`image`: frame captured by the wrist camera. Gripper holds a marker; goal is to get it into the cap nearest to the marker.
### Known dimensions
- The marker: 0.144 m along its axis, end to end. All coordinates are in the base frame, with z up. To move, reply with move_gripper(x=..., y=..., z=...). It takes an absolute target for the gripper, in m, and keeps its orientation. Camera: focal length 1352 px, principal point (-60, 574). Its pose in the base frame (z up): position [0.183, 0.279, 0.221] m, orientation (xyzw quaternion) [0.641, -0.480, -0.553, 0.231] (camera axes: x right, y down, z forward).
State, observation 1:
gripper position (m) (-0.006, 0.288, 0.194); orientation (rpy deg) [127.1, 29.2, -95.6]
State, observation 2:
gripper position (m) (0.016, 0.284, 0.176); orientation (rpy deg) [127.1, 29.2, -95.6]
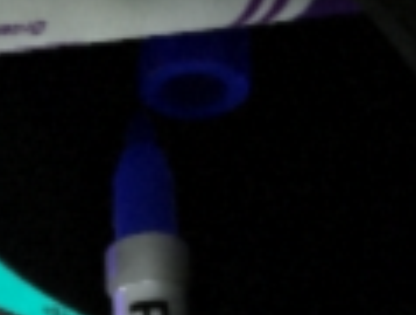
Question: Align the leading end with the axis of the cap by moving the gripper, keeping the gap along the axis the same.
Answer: move_gripper(x=0.016, y=0.277, z=0.173)

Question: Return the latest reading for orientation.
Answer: [127.1, 29.2, -95.6]

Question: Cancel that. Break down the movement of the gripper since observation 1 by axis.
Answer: (0.022, -0.004, -0.018)
